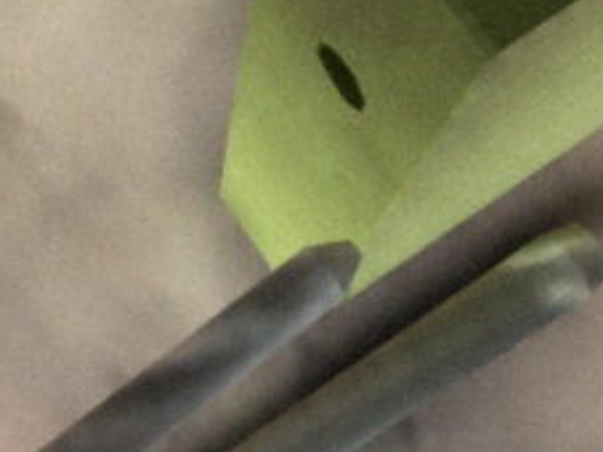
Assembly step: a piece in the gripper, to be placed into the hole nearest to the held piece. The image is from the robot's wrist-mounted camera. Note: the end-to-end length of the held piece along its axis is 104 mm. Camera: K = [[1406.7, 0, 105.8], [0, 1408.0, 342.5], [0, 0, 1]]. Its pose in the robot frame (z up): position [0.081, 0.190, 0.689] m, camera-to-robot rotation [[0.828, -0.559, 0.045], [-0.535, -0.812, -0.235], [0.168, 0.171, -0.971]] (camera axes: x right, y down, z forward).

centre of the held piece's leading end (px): (354, 249)
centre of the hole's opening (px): (340, 77)
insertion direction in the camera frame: [0.83, -0.56, 0.04]
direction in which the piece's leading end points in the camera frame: [0.79, -0.61, 0.06]
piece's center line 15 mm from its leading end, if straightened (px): (195, 357)
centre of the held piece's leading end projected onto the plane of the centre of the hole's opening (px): (407, 213)
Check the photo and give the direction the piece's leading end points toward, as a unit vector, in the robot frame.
[1.00, 0.05, -0.03]
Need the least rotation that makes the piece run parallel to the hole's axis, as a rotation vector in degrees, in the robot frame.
[0, -2, -3]
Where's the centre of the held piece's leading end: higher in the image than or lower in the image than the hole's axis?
lower
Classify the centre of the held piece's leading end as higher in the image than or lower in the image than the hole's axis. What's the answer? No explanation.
lower
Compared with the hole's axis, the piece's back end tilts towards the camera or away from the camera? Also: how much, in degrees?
1 deg towards
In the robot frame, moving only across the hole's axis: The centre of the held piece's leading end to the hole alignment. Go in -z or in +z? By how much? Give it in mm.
3 mm +z
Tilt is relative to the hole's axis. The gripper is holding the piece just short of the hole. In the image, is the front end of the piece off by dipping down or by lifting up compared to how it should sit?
up
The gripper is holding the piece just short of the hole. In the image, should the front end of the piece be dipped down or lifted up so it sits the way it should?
down
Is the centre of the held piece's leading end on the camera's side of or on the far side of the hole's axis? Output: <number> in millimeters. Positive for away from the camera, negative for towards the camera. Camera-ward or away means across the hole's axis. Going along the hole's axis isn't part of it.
5
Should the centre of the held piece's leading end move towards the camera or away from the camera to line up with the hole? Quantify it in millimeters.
5 mm towards
